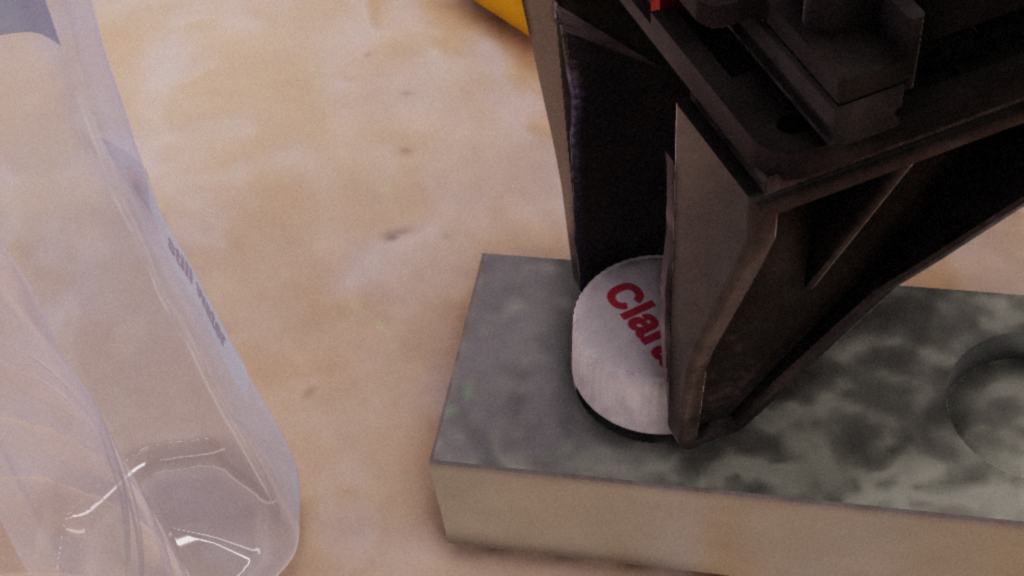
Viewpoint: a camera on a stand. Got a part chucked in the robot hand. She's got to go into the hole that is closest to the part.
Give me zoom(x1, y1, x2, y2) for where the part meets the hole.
zoom(500, 230, 830, 560)
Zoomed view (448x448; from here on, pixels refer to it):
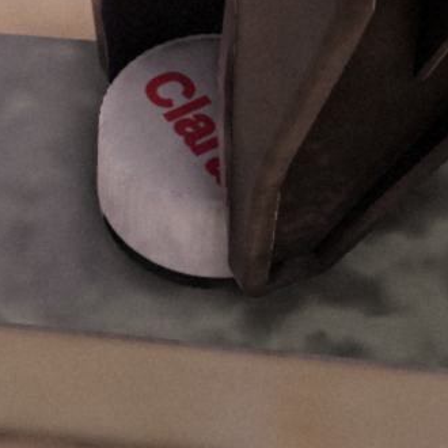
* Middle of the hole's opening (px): [218, 189]
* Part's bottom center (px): [215, 182]
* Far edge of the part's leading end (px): [211, 94]
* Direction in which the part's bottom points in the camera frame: [0.03, 0.67, 0.74]
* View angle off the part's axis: 39°
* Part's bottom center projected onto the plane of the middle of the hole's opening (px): [215, 190]
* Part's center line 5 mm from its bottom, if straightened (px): [214, 159]

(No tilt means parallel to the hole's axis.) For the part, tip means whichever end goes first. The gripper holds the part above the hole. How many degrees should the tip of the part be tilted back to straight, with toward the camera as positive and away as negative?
-2°

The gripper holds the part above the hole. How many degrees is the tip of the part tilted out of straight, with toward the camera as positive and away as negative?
+2°

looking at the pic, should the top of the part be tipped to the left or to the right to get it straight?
left

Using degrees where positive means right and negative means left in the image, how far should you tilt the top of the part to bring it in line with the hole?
-4°
